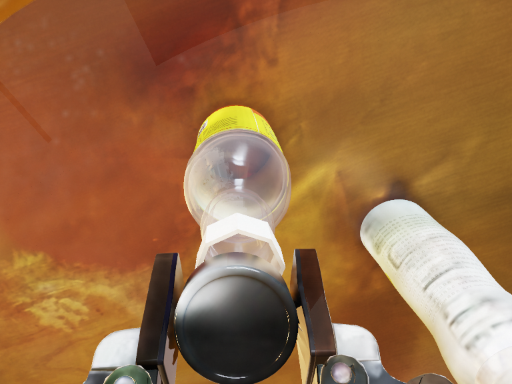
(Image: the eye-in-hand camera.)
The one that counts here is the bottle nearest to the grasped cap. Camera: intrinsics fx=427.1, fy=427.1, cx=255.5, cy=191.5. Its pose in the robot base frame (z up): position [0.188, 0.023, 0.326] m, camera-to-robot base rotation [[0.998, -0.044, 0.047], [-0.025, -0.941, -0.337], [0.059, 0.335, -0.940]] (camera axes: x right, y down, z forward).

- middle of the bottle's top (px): (239, 270)
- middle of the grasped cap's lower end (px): (235, 304)
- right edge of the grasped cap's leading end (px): (290, 302)
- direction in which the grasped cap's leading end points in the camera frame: [-0.06, -0.11, 0.99]
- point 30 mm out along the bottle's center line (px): (242, 328)
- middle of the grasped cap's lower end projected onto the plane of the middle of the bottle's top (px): (235, 291)
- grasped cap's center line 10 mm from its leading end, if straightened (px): (236, 324)

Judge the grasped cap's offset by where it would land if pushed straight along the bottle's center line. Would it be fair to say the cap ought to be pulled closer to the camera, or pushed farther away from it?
pulled

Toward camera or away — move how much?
8.0 mm toward the camera.

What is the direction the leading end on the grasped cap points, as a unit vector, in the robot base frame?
[0.00, -0.23, -0.97]

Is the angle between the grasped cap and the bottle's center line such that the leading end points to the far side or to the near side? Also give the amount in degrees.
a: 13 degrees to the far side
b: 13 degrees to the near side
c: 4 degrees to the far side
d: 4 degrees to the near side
a

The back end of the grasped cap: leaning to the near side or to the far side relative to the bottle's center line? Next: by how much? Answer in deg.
near side, 13 degrees

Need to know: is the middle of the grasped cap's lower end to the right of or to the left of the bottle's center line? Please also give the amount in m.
left, 0.0017 m

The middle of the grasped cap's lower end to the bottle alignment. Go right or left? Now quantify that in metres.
right, 0.0017 m

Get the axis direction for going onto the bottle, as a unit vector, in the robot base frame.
[0.00, 0.00, -1.00]

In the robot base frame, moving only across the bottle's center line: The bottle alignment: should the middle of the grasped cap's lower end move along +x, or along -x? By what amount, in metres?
+x, 0.0017 m
